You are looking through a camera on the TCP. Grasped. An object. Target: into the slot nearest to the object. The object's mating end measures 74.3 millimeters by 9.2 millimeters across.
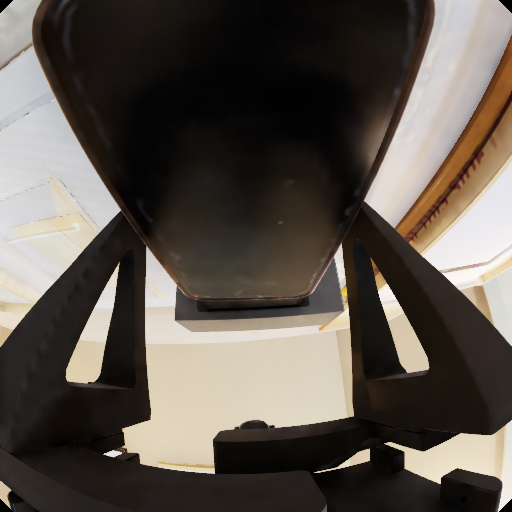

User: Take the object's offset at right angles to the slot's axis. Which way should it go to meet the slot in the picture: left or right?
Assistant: Right
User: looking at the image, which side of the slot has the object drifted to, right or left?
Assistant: left
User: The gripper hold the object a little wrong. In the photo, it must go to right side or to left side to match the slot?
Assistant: Right side
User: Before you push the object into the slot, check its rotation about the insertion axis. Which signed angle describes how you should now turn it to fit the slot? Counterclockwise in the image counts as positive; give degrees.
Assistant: +2°
